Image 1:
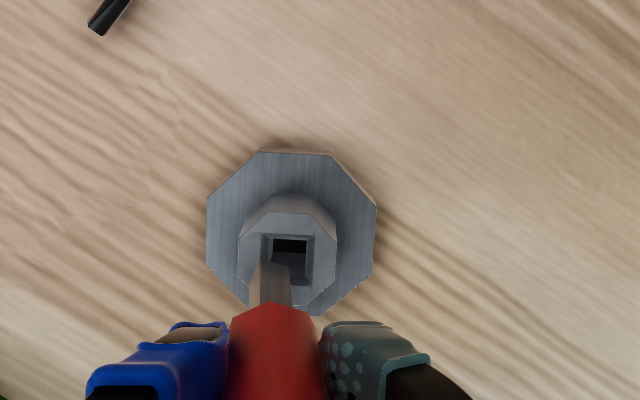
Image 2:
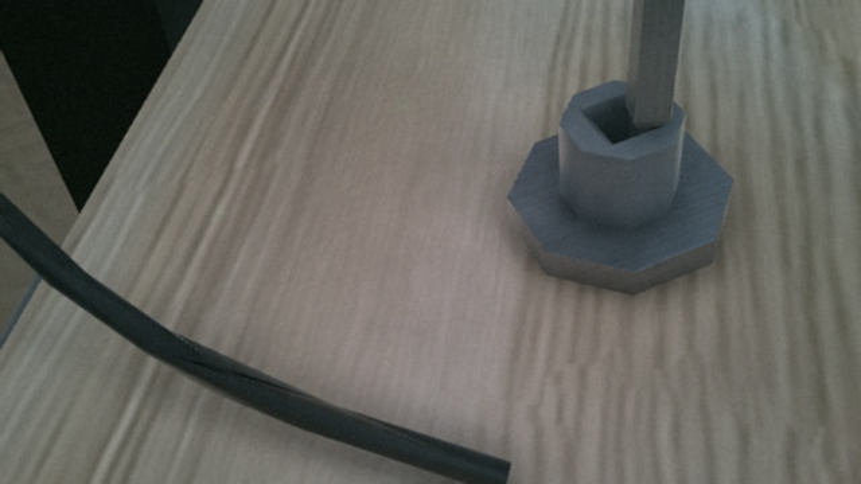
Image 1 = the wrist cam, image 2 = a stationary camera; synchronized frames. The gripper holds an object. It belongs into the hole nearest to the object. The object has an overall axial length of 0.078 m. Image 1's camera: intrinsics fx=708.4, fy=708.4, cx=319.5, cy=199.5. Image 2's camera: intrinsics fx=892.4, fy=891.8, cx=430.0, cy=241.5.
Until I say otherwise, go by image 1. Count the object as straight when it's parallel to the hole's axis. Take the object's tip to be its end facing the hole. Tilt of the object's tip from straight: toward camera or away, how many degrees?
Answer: Toward, 4.4°
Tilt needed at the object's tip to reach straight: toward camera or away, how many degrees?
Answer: Away, 4.4°
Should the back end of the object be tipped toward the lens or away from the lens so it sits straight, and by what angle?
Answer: Toward the lens, 4.4°
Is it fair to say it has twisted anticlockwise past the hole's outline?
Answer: No
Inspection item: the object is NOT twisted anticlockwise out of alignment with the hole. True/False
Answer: True
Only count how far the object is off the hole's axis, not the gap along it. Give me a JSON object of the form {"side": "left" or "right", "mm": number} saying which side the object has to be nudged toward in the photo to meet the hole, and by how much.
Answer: {"side": "right", "mm": 4}
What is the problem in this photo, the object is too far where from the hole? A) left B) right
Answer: A
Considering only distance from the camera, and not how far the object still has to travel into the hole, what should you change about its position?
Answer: Move it closer to the camera
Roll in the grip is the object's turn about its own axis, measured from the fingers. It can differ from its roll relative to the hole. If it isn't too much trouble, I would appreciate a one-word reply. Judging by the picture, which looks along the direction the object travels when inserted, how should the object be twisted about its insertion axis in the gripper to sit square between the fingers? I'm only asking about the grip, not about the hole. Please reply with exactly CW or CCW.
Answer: CCW
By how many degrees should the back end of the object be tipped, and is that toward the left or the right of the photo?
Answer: 5.9°, toward the left.
